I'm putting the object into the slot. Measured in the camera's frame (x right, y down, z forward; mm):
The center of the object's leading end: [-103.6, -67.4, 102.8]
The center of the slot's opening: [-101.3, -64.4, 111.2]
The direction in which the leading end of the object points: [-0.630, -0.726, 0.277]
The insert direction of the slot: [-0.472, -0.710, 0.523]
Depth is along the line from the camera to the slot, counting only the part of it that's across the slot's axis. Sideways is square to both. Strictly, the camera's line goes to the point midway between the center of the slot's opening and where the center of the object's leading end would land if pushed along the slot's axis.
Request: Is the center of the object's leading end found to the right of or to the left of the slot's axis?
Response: Left
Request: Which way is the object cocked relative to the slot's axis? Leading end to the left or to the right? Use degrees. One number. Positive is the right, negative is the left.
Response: -17
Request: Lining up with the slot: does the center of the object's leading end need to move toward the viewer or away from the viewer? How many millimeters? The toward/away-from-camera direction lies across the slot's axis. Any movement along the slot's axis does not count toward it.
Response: Away, 4.8 mm
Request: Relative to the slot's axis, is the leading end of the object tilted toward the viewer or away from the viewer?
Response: Toward
